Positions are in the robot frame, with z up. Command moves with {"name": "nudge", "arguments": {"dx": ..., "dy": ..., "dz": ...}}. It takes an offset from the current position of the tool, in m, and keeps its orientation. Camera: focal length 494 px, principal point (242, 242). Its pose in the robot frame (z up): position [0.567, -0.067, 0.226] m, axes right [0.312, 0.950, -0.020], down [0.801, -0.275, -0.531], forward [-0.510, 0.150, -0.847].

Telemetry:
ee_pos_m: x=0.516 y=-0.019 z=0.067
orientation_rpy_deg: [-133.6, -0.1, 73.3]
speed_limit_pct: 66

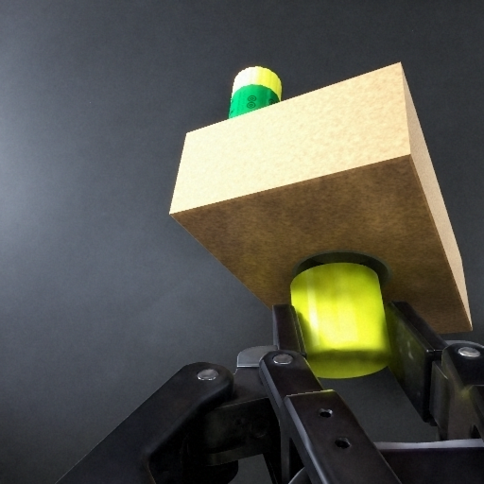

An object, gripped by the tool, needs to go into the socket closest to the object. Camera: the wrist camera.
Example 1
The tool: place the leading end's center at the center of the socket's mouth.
{"name": "nudge", "arguments": {"dx": -0.001, "dy": 0.003, "dz": 0.002}}
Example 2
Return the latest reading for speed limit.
66%
